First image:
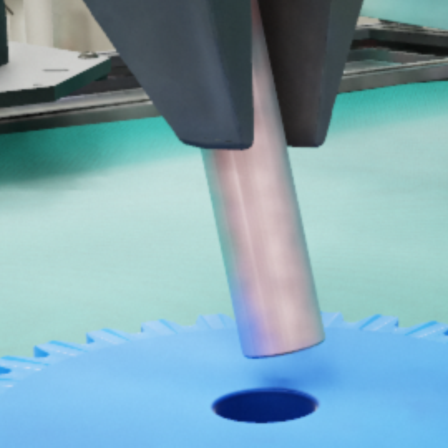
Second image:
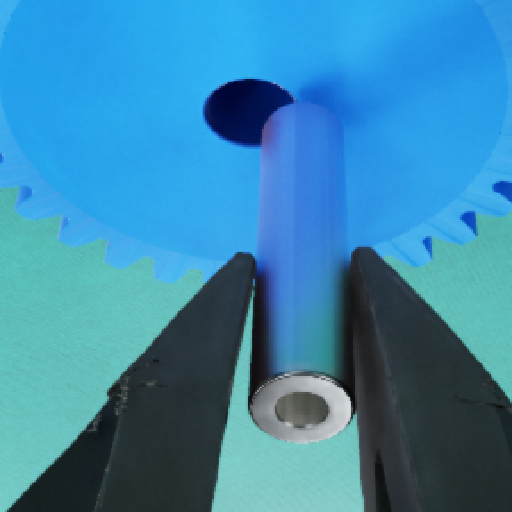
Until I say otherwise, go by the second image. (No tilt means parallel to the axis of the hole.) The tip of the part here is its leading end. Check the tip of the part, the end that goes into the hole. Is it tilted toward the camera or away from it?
Away from it
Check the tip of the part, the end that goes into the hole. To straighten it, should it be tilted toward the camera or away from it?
Toward the camera
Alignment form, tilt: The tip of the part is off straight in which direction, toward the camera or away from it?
The tip is off straight by 12.4° away from the camera.
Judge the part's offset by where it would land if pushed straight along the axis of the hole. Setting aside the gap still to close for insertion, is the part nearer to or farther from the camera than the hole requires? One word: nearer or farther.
nearer
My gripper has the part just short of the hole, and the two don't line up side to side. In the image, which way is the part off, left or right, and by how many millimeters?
Right, 8 mm
